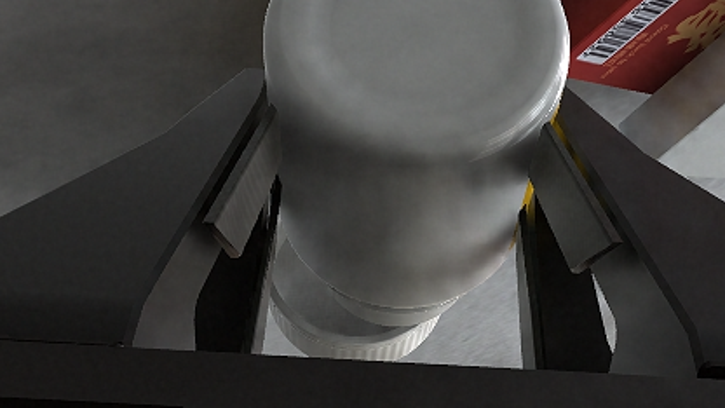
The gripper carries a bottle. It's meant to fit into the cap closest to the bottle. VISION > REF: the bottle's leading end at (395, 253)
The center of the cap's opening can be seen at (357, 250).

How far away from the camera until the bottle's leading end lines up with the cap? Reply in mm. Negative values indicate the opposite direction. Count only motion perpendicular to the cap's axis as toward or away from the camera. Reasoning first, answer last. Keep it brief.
Leading end at (395, 253), cap at (357, 250)
Gap along the axis ≈ 6.4 mm
Pushed straight in, it lands at (394, 269)
Its miss has a component of 15.8 px toward the camera
Scale that way ≈ 5.58 px/mm
Offset = 15.8 / 5.58 = 2.8 mm
So: +2.8
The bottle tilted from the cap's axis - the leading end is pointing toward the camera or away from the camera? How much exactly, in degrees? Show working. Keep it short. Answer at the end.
If it were straight, the bottle would be seen about 24° from end-on
It's seen about 25° from end-on
Its back end leans 25 - 24 = 1° away from the camera, so its leading end points toward the camera
So: toward, 1 degree
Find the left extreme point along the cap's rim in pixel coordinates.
(267, 244)
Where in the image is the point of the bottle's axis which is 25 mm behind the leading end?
(403, 178)
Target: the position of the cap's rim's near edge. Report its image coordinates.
(350, 337)
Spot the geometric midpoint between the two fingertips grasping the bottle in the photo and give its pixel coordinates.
(405, 125)
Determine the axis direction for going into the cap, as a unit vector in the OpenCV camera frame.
[-0.05, 0.53, 0.85]
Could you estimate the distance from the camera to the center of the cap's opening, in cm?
20.0 cm
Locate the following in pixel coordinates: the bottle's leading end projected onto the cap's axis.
(358, 234)
